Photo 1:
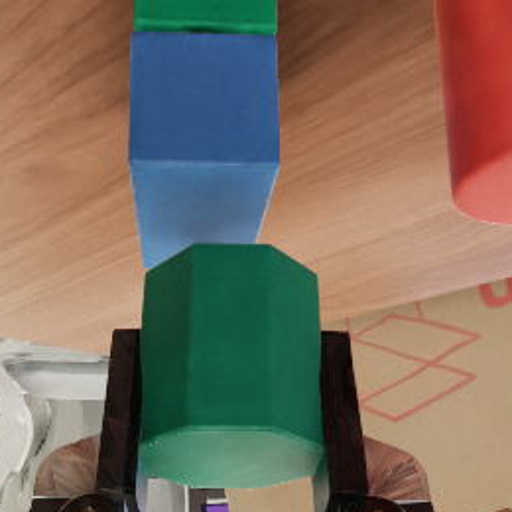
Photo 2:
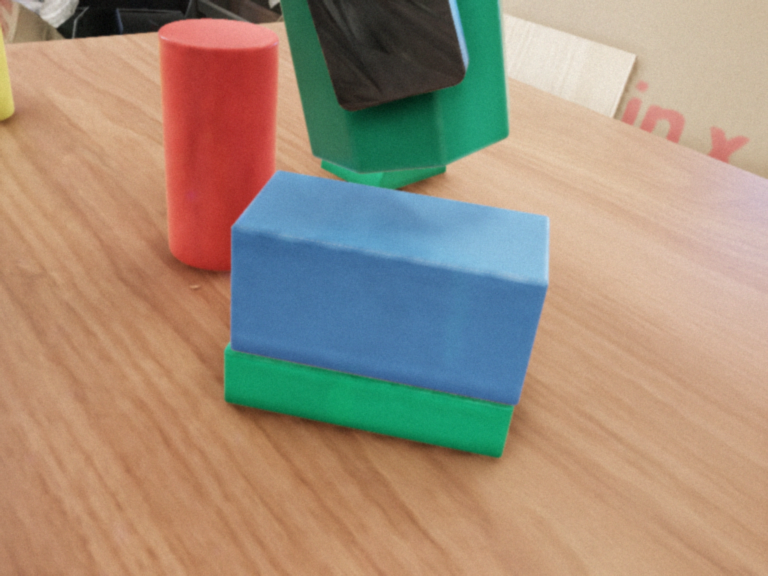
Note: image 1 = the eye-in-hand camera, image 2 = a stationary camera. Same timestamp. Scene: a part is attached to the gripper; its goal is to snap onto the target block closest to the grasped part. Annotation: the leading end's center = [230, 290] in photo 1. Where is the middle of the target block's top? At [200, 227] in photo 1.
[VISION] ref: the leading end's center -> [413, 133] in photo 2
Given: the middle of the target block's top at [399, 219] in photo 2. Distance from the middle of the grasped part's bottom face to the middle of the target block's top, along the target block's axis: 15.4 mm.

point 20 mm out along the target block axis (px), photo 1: [200, 310]
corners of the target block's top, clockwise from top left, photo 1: [126, 162], [282, 166], [250, 271], [142, 270]
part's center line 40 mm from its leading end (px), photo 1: [231, 460]
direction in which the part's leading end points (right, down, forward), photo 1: [0.00, -0.89, 0.46]
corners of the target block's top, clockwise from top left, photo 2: [276, 167], [551, 214], [550, 283], [227, 225]
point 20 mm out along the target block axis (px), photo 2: [410, 122]
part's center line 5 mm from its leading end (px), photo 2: [409, 108]
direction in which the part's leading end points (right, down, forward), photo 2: [0.15, 0.85, 0.50]
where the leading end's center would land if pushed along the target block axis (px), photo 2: [404, 205]
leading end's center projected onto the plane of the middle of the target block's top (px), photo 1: [230, 227]
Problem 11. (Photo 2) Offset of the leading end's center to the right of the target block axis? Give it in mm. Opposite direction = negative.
0.8
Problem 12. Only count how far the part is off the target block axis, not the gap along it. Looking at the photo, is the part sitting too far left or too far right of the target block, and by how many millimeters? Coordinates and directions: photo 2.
Too far right, 0.8 mm
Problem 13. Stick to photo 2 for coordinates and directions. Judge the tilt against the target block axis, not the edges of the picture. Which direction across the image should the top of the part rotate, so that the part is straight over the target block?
Right
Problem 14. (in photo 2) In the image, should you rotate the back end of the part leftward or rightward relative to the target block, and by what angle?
Rightward, 14.3°
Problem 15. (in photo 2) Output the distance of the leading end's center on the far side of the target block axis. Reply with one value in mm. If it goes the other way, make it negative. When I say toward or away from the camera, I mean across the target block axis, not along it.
6.9
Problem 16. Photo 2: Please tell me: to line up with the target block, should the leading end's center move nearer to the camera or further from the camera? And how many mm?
nearer, 6.9 mm
